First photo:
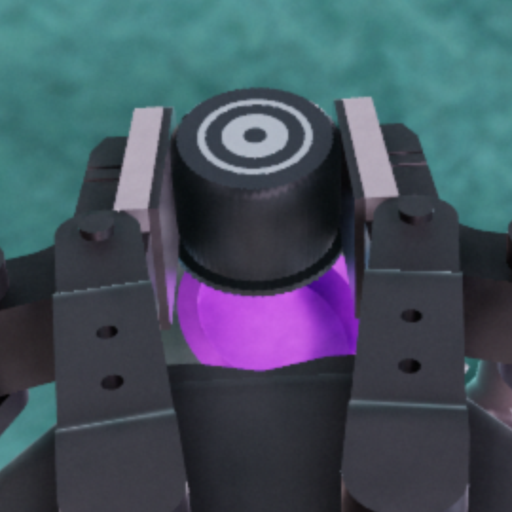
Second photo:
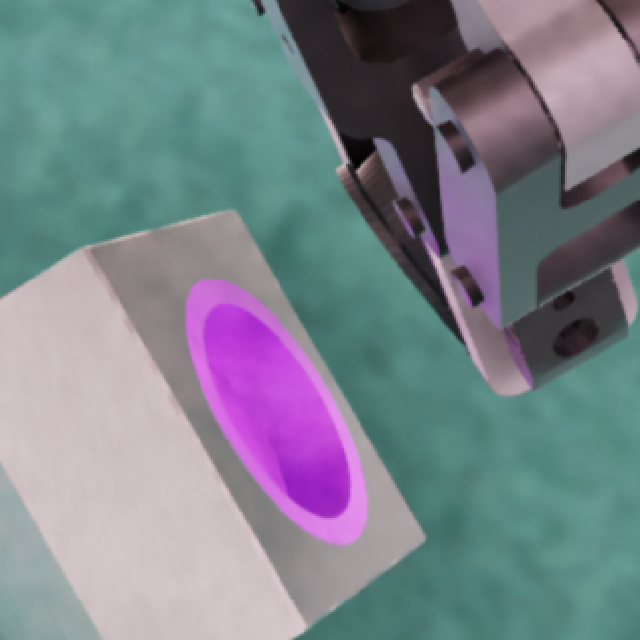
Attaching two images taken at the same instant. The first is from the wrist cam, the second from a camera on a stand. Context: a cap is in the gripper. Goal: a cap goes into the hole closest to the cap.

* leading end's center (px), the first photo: x=258, y=230
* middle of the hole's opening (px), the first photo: x=280, y=310
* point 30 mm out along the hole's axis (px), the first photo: x=316, y=214
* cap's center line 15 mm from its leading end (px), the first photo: x=256, y=167
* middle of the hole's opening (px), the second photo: x=278, y=409
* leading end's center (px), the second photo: x=409, y=264
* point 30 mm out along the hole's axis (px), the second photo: x=462, y=300
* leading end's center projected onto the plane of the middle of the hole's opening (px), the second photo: x=261, y=353
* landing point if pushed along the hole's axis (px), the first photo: x=233, y=308

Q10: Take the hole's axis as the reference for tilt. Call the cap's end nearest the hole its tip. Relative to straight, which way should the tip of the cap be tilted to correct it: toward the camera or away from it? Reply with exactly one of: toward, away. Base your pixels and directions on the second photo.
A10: away

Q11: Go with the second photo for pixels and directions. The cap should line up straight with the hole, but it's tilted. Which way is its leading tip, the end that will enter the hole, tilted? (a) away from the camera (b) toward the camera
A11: b

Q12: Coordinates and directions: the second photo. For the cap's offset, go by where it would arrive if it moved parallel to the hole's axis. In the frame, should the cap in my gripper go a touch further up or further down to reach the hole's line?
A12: down

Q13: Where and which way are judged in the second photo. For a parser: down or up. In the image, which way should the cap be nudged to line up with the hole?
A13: down

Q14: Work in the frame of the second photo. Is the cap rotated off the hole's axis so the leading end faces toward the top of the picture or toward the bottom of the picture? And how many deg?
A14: down, 6.3°

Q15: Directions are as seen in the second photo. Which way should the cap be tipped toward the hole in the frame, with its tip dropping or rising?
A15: rising

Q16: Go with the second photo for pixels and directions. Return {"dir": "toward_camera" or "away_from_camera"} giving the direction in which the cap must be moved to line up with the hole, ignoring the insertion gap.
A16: {"dir": "toward_camera"}

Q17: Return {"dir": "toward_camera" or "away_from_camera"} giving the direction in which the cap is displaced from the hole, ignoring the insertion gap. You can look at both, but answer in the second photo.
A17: {"dir": "away_from_camera"}

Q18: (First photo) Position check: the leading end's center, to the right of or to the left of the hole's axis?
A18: left

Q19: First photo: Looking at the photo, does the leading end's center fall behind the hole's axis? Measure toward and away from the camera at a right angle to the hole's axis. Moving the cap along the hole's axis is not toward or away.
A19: no

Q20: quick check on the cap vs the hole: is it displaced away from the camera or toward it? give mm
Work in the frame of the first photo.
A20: toward the camera, 3 mm
